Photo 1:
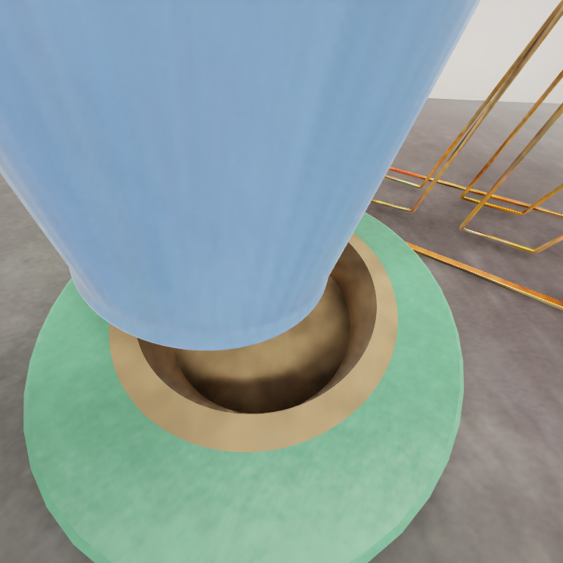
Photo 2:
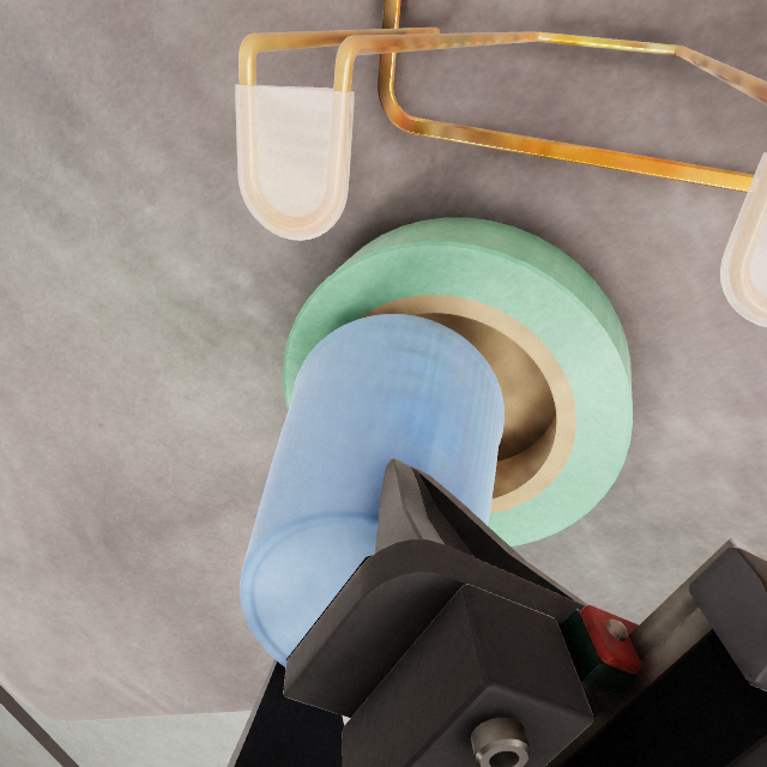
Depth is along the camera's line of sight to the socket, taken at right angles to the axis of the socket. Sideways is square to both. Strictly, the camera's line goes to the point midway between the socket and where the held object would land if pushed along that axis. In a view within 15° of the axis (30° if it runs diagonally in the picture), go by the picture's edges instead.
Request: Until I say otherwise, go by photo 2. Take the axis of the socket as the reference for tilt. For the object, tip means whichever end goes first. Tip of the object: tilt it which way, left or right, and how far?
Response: 8° to the right
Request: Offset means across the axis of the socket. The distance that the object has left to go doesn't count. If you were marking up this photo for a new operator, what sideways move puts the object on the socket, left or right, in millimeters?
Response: Right, 16.6 mm
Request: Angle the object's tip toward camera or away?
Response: toward
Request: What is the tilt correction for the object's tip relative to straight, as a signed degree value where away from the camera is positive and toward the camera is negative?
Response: -11°
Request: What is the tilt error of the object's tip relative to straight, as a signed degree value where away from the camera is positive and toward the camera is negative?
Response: +11°
